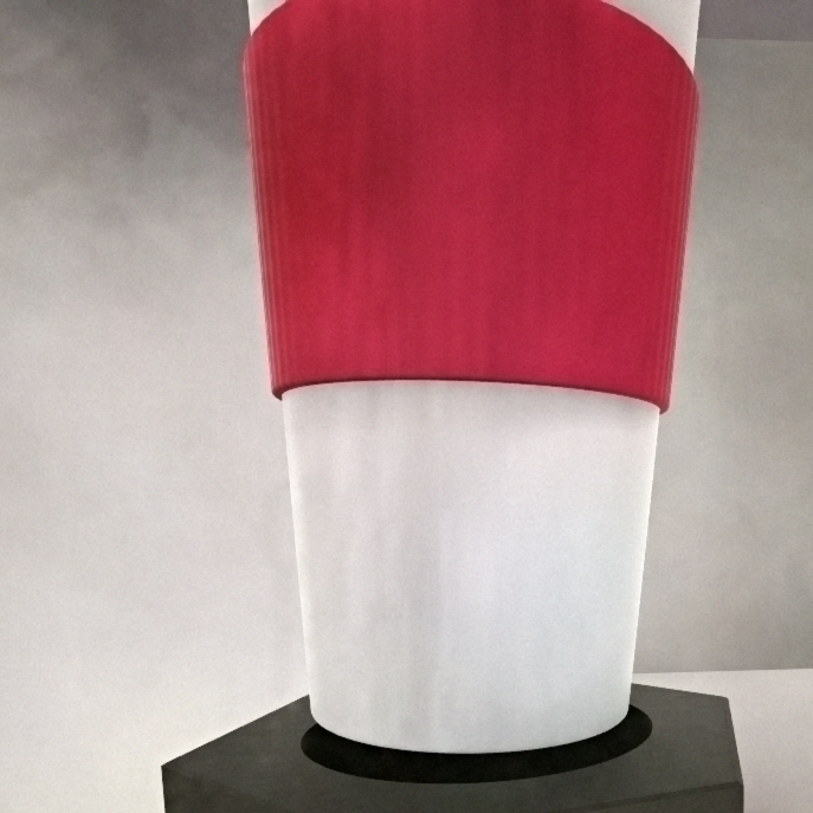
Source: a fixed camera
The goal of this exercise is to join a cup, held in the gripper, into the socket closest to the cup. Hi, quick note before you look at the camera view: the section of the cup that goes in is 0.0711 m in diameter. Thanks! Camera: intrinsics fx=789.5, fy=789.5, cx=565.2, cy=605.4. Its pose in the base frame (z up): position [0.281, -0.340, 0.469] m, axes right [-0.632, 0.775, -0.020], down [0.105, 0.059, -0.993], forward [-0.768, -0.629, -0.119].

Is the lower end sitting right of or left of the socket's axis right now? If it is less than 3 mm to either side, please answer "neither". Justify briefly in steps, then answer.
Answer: Lower end at (473, 705), socket at (480, 725)
Gap along the axis ≈ 2.9 mm
Pushed straight in, it lands at (473, 718)
Its miss has a component of 6.6 px left
Scale that way ≈ 4.68 px/mm
Offset = 6.6 / 4.68 = 1.4 mm
Answer: neither

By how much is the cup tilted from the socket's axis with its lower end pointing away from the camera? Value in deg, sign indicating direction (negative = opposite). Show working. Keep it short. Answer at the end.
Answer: If it were straight, the cup would be seen about 76° from end-on
It's seen about 75° from end-on
Its upper end leans 76 - 75 = 1° closer to the camera, so its lower end points farther from the camera
Answer: 1

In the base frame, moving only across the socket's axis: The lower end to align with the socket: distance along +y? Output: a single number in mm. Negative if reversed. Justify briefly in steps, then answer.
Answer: Move right ≈ 1.4 mm, along [-0.72, 0.69, 0.00]
Move farther from the camera ≈ -5.7 mm, along [-0.69, -0.72, 0.00]
y: 1.4 × 0.69 + -5.7 × -0.72 = 5.1 mm
Answer: 5.1

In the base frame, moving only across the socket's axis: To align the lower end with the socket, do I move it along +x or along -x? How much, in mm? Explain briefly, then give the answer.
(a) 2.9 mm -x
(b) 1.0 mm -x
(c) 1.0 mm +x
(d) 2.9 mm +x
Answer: Move right ≈ 1.4 mm, along [-0.72, 0.69, 0.00]
Move farther from the camera ≈ -5.7 mm, along [-0.69, -0.72, 0.00]
x: 1.4 × -0.72 + -5.7 × -0.69 = 2.9 mm
Answer: d

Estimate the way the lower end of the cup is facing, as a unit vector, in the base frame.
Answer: [0.02, -0.04, -1.00]

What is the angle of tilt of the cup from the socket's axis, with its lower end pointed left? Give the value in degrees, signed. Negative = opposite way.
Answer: 2

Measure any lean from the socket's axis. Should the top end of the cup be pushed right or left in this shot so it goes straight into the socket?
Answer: Left.

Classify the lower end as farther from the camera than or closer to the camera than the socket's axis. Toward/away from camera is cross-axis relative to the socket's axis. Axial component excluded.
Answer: farther

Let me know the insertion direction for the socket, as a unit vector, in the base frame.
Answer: [0.00, 0.00, -1.00]

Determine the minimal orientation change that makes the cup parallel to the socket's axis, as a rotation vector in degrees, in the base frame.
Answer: [3, 1, 0]

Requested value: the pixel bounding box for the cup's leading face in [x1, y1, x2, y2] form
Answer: [311, 672, 628, 755]

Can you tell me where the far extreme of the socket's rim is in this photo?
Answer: (478, 687)

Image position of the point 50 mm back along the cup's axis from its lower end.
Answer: (475, 473)

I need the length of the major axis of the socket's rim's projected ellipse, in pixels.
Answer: 352 px

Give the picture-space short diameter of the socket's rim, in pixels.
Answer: 95 px

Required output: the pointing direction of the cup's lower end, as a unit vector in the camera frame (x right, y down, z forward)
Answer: [-0.02, 0.99, 0.13]

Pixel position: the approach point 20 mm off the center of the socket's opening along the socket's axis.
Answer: (477, 631)

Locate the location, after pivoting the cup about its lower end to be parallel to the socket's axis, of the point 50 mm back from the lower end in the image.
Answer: (465, 473)

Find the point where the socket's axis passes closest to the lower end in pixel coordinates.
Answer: (480, 711)
